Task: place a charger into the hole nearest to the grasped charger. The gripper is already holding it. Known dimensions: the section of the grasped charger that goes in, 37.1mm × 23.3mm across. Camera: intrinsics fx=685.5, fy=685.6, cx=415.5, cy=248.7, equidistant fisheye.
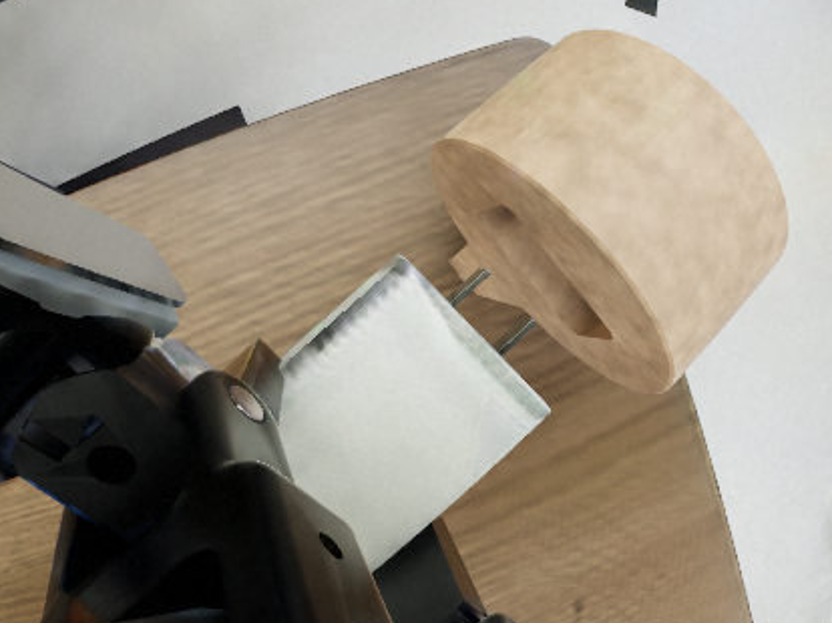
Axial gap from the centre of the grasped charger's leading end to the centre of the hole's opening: 14.5 mm
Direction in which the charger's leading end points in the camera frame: [0.74, -0.67, 0.07]
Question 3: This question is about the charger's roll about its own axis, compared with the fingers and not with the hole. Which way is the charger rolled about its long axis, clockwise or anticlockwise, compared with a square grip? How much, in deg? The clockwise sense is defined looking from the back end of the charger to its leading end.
Anticlockwise, 6.6°
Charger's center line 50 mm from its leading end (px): [303, 481]
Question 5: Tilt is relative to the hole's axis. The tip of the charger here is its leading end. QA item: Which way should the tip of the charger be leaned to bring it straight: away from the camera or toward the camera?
The tip should be leaned 5.7° away from the camera.
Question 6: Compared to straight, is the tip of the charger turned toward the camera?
Yes
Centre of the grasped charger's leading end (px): [509, 294]
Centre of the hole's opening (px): [543, 274]
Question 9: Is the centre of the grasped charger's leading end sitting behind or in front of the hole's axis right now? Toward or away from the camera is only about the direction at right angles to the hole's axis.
In front
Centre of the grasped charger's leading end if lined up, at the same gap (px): [495, 319]
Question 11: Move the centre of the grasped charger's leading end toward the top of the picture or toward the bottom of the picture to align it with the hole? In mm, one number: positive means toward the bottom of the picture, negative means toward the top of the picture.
1.8
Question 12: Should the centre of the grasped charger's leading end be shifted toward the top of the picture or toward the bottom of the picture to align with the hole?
Down
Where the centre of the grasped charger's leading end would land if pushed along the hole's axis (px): [564, 241]
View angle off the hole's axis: 73.7°
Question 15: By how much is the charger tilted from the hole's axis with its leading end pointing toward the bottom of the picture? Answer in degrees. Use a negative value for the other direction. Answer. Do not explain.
-0.1
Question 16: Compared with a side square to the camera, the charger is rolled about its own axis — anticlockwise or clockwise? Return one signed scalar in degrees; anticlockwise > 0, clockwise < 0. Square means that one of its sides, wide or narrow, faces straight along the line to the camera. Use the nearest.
-12.0
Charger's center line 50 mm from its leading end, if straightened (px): [298, 484]
